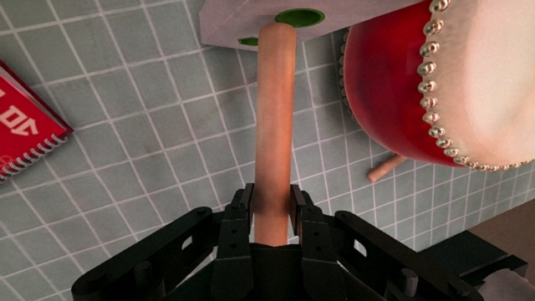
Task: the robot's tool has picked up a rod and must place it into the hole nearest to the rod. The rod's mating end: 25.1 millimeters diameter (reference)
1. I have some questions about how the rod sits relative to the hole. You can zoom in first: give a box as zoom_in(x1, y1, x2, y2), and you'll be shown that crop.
zoom_in(180, 0, 390, 210)
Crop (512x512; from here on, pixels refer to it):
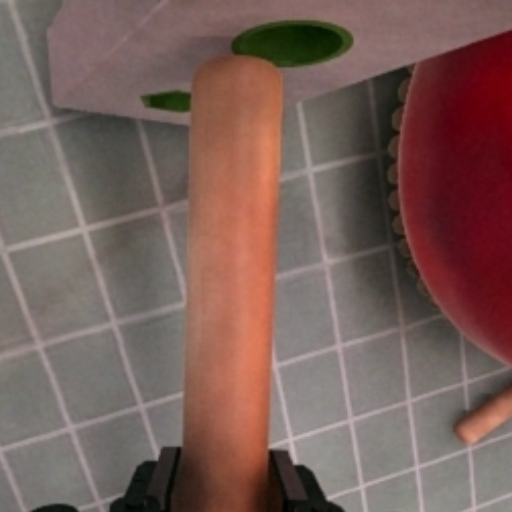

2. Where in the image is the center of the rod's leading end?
(237, 70)

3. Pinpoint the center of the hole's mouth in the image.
(290, 46)

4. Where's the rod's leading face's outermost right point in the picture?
(280, 70)

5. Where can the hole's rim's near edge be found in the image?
(294, 24)

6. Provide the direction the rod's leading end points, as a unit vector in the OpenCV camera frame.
[0.02, -0.98, -0.21]

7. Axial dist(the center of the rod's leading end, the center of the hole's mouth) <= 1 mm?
No

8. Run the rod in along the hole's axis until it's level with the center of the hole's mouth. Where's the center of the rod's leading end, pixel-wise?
(237, 44)

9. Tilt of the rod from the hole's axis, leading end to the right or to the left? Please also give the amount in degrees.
0°

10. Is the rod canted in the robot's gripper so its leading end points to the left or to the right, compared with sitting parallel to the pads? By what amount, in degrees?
0°

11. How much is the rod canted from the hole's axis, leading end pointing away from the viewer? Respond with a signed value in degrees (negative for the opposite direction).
4

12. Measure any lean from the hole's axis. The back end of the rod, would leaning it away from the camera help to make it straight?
Yes

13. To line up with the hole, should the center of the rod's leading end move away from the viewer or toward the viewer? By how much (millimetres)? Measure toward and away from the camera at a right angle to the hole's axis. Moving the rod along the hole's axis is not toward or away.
Away, 3 mm

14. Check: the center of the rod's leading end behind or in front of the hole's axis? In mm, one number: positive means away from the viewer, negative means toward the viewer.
-3
